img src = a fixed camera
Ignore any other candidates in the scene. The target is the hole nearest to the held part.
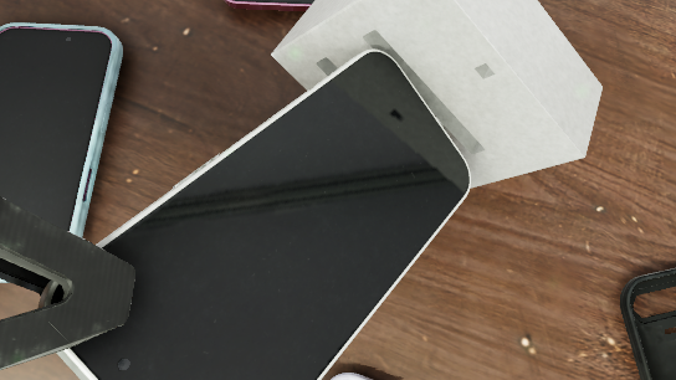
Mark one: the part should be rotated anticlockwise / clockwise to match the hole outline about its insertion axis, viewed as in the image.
clockwise

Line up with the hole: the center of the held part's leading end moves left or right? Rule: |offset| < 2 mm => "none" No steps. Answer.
Left

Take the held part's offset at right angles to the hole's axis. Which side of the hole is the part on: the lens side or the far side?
the far side

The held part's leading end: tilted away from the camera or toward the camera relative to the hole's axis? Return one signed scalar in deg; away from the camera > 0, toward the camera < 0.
+6

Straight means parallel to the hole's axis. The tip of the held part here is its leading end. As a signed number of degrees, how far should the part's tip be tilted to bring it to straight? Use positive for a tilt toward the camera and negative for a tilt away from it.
+6°

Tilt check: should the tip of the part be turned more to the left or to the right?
left

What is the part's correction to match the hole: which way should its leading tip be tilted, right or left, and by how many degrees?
Left, 14 degrees

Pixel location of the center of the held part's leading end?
[426, 113]

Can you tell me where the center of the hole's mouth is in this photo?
[426, 95]

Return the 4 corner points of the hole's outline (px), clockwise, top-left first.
[361, 36], [375, 29], [485, 150], [471, 154]

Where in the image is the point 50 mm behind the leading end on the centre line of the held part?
[353, 183]

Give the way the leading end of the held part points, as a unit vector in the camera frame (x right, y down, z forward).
[0.50, -0.50, 0.71]

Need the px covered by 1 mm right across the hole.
2.4

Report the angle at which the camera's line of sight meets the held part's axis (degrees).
46°

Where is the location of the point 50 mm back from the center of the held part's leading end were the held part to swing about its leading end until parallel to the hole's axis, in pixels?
[378, 208]

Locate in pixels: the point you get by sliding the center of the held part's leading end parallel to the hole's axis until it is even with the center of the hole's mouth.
[432, 102]
